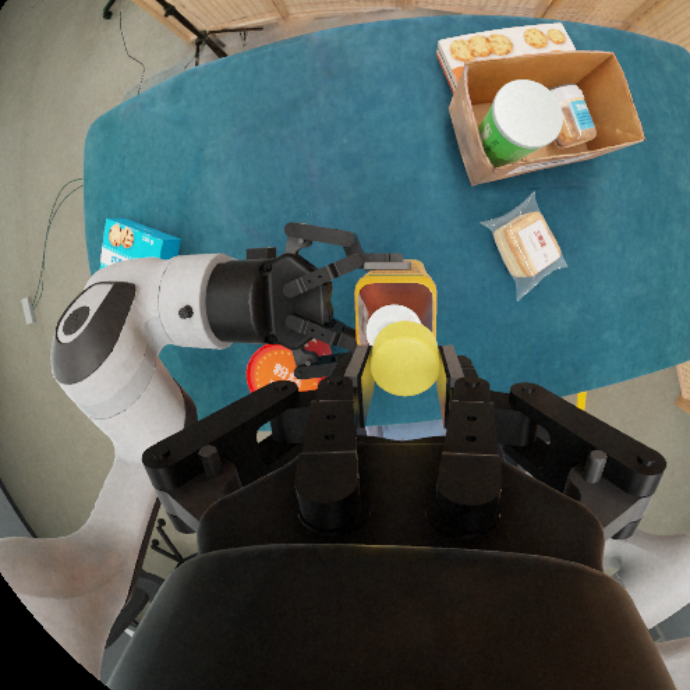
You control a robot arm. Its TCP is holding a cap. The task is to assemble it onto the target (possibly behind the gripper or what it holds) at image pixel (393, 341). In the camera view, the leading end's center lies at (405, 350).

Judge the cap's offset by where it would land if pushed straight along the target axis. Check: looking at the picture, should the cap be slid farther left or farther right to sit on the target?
Farther left
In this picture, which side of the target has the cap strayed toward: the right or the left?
It has strayed toward the right.
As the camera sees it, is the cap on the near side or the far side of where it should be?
the near side
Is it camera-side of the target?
Yes.
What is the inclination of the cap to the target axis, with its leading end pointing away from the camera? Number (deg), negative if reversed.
-9.1
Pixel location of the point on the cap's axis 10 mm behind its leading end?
(405, 360)
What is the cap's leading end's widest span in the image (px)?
65
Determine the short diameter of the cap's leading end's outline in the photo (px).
57
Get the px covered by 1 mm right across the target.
1.9
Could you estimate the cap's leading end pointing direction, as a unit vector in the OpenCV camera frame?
[-0.03, -0.32, 0.95]
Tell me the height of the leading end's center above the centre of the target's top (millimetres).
21
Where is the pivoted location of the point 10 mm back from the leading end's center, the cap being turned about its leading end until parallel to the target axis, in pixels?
(405, 357)
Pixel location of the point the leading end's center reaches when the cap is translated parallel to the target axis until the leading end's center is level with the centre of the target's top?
(405, 337)
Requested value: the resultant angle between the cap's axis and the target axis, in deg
9.1
